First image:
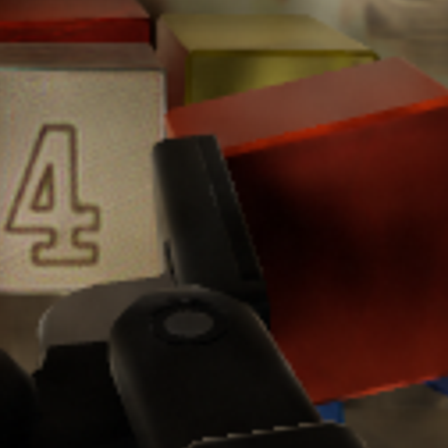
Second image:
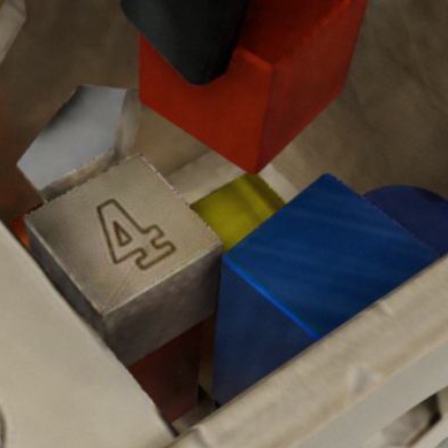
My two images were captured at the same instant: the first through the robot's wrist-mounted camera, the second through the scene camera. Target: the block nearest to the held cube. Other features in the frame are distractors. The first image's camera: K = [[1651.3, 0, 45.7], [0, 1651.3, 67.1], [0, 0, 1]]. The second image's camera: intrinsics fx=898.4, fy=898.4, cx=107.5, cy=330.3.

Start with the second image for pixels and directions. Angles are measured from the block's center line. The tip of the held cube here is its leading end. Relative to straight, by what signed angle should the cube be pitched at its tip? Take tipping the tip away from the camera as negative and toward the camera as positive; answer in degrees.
+2°

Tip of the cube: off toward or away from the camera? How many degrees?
Away, 2°

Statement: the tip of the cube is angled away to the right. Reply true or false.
false

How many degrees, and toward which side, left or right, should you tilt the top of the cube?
2 degrees, left

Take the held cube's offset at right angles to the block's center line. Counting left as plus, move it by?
-4 mm

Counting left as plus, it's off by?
4 mm

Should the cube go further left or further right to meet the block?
right

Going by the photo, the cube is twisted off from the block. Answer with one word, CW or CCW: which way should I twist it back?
CW

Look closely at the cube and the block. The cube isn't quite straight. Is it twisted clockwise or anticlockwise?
anticlockwise

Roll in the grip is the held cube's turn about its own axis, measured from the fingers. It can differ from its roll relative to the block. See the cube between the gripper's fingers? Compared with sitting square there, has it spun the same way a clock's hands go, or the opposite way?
It has spun the opposite way to a clock's hands, by 10°.

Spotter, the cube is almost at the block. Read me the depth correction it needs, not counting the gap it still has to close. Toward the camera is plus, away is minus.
-1 mm

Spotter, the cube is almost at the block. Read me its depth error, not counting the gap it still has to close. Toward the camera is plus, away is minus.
+1 mm

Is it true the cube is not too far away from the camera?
Yes
